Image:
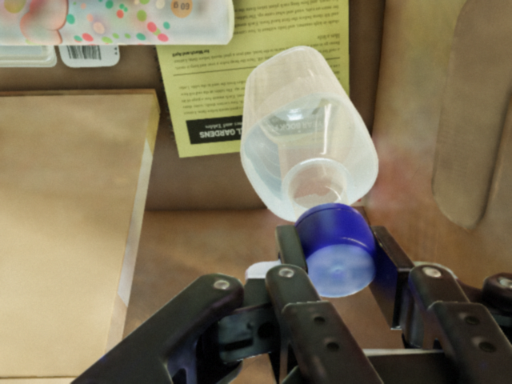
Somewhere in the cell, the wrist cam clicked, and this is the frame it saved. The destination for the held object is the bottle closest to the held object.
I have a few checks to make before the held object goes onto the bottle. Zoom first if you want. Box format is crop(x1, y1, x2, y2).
crop(240, 150, 390, 300)
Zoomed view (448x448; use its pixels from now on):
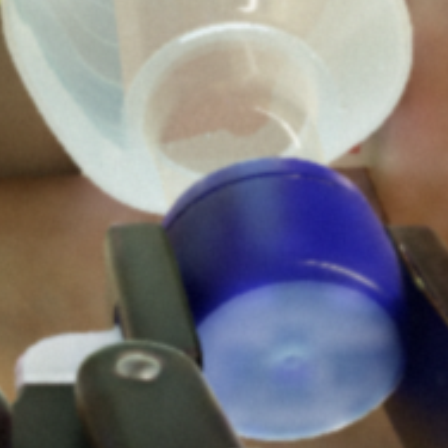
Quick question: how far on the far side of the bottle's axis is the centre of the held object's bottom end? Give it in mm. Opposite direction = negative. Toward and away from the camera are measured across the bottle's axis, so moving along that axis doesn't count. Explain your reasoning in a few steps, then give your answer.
Leading end at (264, 241), bottle at (247, 188)
Gap along the axis ≈ 13.4 mm
Pushed straight on, it lands at (250, 187)
Its miss has a component of 0.5 px nearer to the camera
Scale that way ≈ 6.12 px/mm
Offset = 0.5 / 6.12 = 0.1 mm
Answer: -0.1
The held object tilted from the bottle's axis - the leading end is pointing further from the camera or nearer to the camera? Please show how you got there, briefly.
Leading end at (264, 241)
20 mm back along its center line: (289, 352)
If it were straight, that would be at (289, 338)
The difference has a component of 14.7 px further from the camera
At about 6.77 px/mm, that's 14.7 / 6.77 = 2.2 mm
Its tail end leans asin(2.2 / 20) = 6° that way, so its leading end points nearer to the camera
Answer: Nearer
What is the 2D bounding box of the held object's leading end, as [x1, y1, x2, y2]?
[155, 153, 375, 322]
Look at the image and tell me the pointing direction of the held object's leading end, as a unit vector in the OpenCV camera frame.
[-0.01, -0.58, 0.82]
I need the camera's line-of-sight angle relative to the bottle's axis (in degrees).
33
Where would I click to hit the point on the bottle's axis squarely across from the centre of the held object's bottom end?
(260, 243)
